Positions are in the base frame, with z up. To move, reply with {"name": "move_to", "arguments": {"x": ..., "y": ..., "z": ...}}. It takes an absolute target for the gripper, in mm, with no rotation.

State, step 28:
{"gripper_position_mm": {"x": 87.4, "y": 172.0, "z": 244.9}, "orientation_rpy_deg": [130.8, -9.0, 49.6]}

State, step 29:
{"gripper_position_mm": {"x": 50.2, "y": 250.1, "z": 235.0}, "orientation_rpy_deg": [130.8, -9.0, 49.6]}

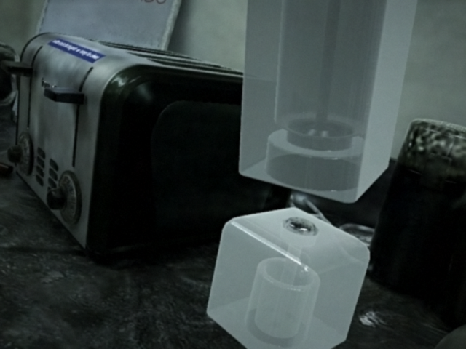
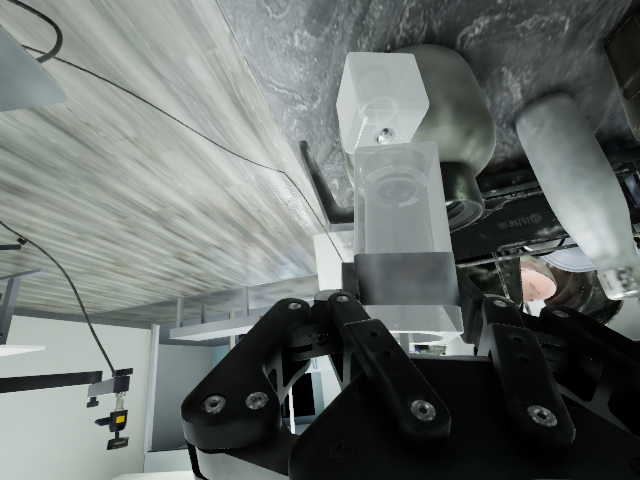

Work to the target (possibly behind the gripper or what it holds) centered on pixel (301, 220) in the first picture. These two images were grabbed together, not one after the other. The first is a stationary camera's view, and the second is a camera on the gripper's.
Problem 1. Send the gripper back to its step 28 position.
{"name": "move_to", "arguments": {"x": 87.4, "y": 172.0, "z": 244.9}}

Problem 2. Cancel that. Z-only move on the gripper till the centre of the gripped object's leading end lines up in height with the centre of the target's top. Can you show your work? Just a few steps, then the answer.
Now at {"x": 50.2, "y": 250.1, "z": 235.0}
Move by {"x": 0.0, "y": 0.0, "z": -22.4}
x: 50.2 + 0.0 = 50.2
y: 250.1 + 0.0 = 250.1
z: 235.0 - 22.4 = 212.6
So: {"name": "move_to", "arguments": {"x": 50.2, "y": 250.1, "z": 212.6}}

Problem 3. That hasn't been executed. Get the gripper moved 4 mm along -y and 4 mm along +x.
{"name": "move_to", "arguments": {"x": 54.2, "y": 246.1, "z": 235.0}}
